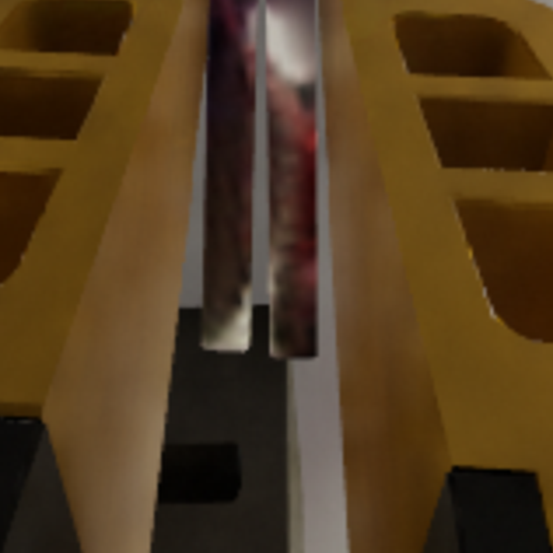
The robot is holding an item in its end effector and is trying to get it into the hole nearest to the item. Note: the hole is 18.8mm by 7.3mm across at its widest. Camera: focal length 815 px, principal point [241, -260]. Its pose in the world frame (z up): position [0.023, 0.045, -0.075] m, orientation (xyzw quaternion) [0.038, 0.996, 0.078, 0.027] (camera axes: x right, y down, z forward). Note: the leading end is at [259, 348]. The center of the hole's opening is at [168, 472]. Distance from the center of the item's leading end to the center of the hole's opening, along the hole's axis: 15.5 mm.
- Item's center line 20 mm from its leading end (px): [260, 196]
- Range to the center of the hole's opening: 13.9 cm
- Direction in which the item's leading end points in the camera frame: [0.00, 1.00, 0.07]
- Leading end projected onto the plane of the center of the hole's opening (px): [268, 453]

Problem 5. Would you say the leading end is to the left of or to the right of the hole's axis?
Right

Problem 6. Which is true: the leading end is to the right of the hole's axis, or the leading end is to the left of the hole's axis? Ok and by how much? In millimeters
12.9 mm right

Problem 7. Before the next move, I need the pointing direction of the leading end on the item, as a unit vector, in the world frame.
[0.08, 0.99, 0.08]

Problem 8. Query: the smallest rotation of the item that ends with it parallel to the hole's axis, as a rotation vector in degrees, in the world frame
[-5, 0, 5]

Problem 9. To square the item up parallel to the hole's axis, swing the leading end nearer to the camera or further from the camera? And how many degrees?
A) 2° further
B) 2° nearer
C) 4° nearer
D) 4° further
D

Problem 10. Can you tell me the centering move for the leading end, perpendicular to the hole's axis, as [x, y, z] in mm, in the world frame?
[12.7, 0.0, 2.1]

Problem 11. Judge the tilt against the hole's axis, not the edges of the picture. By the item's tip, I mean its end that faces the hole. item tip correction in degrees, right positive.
5

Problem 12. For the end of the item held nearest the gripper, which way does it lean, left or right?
right

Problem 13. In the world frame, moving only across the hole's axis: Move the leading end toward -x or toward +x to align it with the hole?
+x

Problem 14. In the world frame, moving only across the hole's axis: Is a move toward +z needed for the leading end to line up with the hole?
Yes
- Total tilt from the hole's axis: 7°
